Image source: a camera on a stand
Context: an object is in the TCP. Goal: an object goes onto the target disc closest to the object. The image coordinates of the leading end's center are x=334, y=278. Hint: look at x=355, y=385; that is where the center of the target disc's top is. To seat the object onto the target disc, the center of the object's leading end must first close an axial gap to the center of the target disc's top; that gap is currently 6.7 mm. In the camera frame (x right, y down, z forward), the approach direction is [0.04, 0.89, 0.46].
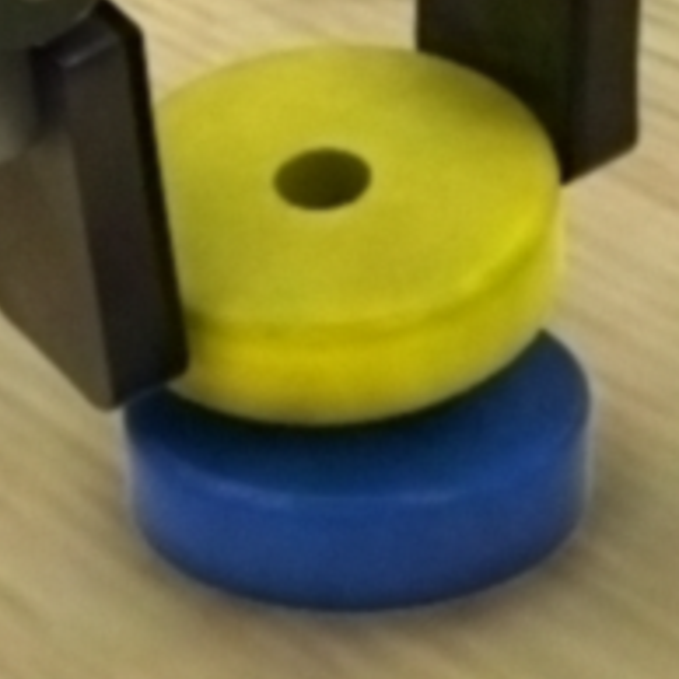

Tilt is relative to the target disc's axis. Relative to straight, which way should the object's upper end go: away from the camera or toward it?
Its upper end should go away from the camera.
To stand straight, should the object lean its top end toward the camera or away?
away
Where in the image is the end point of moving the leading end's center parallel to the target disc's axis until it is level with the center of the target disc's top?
x=336, y=352
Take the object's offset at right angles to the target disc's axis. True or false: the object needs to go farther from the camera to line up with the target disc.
False
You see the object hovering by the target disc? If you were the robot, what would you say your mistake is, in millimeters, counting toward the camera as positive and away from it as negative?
-5.7 mm
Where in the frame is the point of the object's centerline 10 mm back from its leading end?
x=325, y=180
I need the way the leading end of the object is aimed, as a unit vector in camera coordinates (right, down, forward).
[0.09, 0.76, 0.64]
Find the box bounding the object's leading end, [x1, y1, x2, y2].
[106, 137, 563, 432]
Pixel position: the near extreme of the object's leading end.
x=340, y=431
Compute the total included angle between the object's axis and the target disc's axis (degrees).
13°
